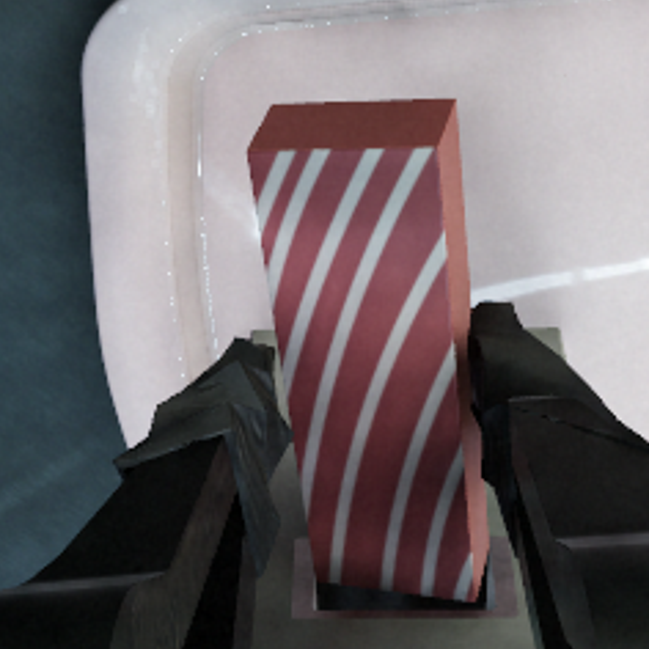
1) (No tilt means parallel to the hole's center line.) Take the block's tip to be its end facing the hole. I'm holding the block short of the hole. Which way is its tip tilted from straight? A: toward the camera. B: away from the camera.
B
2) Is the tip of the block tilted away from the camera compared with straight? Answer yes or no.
yes
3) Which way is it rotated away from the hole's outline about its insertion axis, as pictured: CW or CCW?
CW
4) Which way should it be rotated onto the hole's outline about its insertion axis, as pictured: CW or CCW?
CCW
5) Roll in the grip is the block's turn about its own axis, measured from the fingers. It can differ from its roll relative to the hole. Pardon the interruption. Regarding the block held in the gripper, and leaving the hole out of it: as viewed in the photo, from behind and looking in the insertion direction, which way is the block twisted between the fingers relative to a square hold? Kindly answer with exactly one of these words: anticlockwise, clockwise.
clockwise
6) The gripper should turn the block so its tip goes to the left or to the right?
So the tip goes to the left.
